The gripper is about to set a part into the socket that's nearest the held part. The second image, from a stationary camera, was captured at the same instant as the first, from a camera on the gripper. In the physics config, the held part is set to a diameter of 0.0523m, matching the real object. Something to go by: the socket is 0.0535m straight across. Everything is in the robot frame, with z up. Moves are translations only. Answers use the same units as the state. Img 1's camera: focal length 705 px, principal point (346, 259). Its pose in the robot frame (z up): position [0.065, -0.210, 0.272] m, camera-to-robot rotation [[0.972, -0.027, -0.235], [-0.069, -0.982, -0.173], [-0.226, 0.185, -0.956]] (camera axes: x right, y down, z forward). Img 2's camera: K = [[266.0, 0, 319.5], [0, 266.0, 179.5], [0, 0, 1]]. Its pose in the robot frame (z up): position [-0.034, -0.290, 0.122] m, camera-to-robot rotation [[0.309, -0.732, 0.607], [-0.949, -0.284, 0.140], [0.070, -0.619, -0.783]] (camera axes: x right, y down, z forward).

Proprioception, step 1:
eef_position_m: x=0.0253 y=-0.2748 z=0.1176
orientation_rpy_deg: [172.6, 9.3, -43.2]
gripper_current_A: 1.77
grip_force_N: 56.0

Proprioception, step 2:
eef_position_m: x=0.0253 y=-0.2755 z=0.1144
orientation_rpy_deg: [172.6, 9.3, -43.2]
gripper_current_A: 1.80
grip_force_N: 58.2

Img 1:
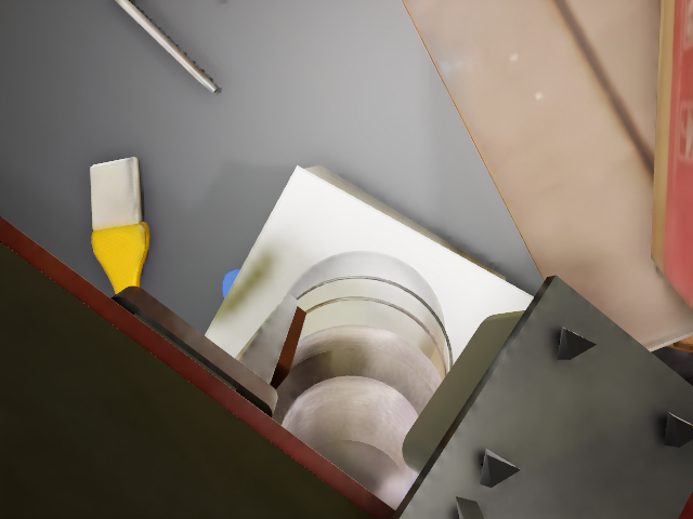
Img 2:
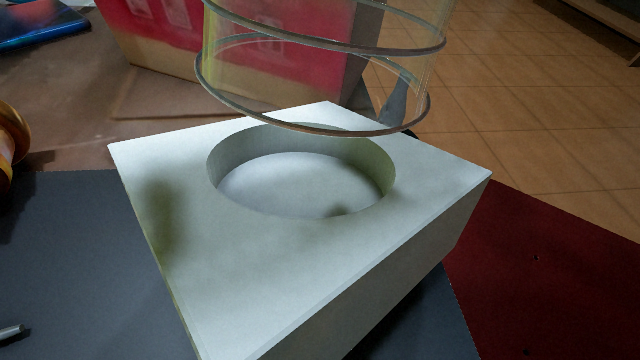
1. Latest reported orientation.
[172.6, 9.3, -43.2]
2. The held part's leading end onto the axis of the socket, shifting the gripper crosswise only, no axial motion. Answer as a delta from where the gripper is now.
x=0.0026 y=0.0033 z=-0.0011
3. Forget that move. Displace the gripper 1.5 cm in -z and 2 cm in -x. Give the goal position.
x=0.0053 y=-0.2755 z=0.0994
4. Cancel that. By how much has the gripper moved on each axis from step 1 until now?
x=0.0000 y=-0.0007 z=-0.0032
